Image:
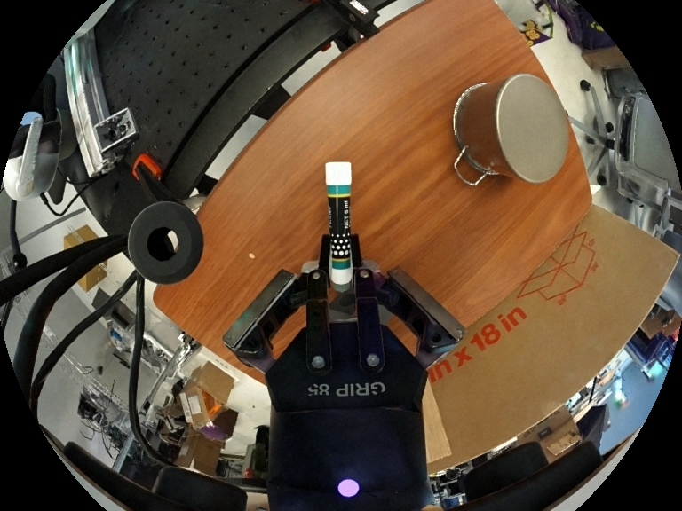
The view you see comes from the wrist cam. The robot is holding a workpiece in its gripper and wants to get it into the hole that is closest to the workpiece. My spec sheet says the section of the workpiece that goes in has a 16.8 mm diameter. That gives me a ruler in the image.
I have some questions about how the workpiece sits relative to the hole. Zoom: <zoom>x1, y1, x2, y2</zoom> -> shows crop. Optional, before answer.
<zoom>290, 220, 420, 350</zoom>
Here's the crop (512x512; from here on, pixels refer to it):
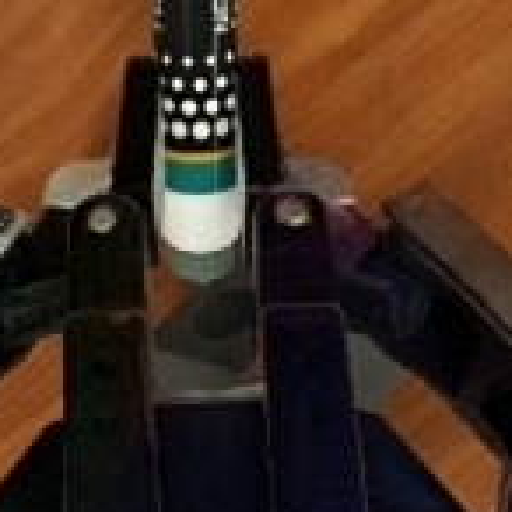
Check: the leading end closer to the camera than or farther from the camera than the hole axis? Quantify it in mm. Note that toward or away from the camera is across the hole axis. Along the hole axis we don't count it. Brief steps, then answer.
Leading end at [202, 283], hole at [229, 313]
Gap along the axis ≈ 17.9 mm
Pushed straight in, it lands at [231, 344]
Its miss has a component of 29.9 px closer to the camera
Scale that way ≈ 2.5 px/mm
Offset = 29.9 / 2.5 = 12.0 mm
Answer: Closer, 12.0 mm
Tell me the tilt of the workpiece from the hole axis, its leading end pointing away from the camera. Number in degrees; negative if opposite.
-1
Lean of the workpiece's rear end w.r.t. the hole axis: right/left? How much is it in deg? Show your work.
Leading end at [202, 283]
50 mm back along its center line: [195, 55]
If it were straight, that would be at [106, 79]
The difference has a component of 91.8 px right
At about 5.24 px/mm, that's 91.8 / 5.24 = 17.5 mm
Its rear end leans asin(17.5 / 50) = 20° that way, so its leading end points left
Answer: Right, 20°
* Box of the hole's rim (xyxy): [192, 288, 266, 339]
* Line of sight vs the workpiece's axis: 61°
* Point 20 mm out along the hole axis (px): [197, 245]
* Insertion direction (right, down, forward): [0.36, 0.84, 0.40]
